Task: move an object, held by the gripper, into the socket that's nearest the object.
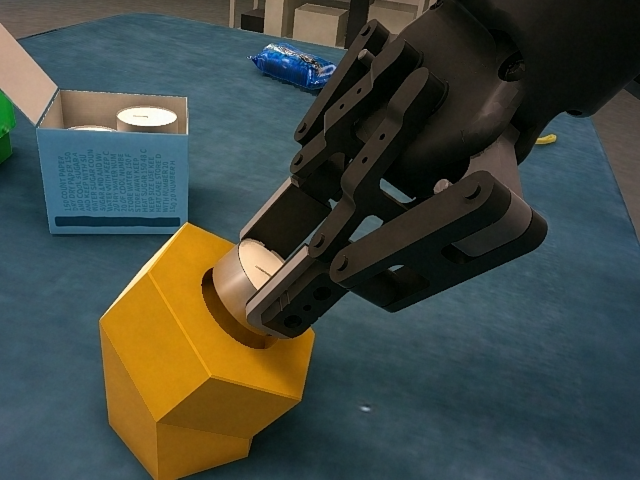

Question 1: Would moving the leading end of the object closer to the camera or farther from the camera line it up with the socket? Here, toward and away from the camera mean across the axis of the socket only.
closer

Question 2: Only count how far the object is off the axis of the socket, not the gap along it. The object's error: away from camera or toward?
Away from the camera.

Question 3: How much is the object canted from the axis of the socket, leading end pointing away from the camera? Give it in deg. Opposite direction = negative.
-4

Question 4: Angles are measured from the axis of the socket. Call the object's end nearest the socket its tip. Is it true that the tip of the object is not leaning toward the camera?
No

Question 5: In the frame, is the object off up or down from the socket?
up

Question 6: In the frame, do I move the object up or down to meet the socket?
down
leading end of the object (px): (247, 297)
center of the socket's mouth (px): (242, 306)
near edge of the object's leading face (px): (229, 313)
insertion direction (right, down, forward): [-0.69, 0.61, 0.38]
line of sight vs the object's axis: 62°
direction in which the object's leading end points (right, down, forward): [-0.73, 0.60, 0.33]
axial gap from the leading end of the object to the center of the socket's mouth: 3.1 mm
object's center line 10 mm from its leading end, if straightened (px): (263, 283)
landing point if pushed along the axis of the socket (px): (242, 301)
